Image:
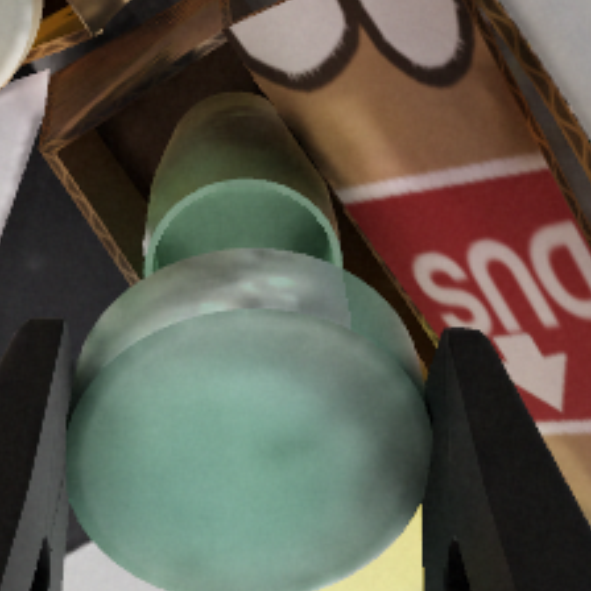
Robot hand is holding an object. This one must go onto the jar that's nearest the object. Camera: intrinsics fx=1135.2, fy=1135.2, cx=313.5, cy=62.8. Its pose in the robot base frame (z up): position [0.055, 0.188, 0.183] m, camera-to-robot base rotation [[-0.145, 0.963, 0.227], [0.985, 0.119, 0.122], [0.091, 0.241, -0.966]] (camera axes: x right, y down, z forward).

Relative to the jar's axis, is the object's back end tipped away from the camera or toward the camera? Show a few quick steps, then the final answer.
If it were straight, the object would be seen about 30° from end-on
It's seen about 38° from end-on
Its back end leans 38 - 30 = 8° away from the camera, so its leading end points toward the camera
Final answer: Away
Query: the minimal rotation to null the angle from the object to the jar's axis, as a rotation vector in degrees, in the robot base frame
[0, -8, 0]
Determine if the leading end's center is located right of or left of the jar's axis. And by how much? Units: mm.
Left, 0.4 mm
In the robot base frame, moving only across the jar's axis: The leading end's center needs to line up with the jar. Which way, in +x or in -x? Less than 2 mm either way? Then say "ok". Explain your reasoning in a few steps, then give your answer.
Move right ≈ 0.4 mm, along [-0.19, 0.98, 0.00]
Move away from the camera ≈ 8.0 mm, along [0.98, 0.19, 0.00]
x: 0.4 × -0.19 + 8.0 × 0.98 = 7.8 mm
Final answer: +x
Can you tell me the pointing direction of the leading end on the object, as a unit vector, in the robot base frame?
[-0.14, 0.00, -0.99]
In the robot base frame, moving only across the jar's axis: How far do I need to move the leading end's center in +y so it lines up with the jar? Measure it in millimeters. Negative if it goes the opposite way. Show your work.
Move right ≈ 0.4 mm, along [-0.19, 0.98, 0.00]
Move away from the camera ≈ 8.0 mm, along [0.98, 0.19, 0.00]
y: 0.4 × 0.98 + 8.0 × 0.19 = 1.9 mm
Final answer: 1.9
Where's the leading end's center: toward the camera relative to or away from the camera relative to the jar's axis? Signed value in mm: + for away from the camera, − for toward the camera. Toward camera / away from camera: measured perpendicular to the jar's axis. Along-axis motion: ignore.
-8.0
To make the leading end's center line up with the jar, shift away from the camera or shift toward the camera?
Away
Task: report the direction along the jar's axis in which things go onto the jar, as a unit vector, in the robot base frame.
[0.00, 0.00, -1.00]
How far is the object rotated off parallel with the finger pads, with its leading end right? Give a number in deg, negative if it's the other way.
0
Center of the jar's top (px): (244, 272)
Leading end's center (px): (248, 395)
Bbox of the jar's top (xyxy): [143, 178, 342, 362]
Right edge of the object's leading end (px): (420, 382)
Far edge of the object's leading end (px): (258, 529)
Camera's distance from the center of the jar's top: 14.7 cm
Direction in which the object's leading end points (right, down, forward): [-0.07, -0.37, 0.93]
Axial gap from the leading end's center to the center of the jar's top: 43.6 mm
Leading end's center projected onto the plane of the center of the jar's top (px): (236, 213)
